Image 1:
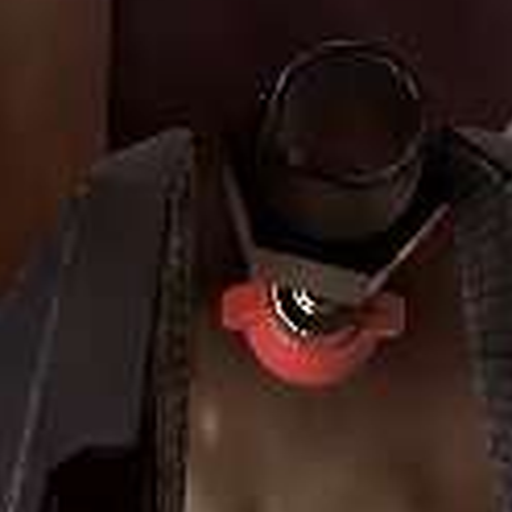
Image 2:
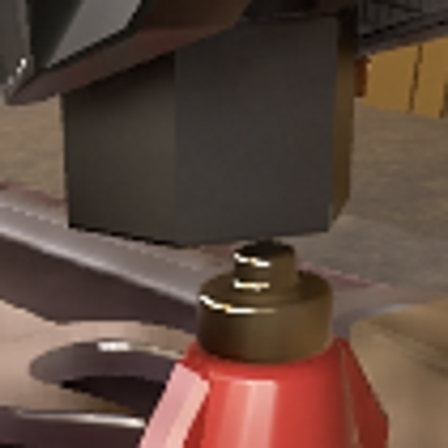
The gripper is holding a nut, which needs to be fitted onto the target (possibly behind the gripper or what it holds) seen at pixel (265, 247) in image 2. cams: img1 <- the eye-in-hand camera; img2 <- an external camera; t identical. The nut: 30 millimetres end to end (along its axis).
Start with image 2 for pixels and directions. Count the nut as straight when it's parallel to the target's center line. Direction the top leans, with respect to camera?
Away from the camera.
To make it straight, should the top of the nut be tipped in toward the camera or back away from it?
It should be tipped 2 degrees in toward the camera.
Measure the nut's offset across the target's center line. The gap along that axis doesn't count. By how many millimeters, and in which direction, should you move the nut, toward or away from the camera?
8 mm toward the camera
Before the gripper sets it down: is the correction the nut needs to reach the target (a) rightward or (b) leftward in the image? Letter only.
a
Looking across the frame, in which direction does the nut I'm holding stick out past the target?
To the left.
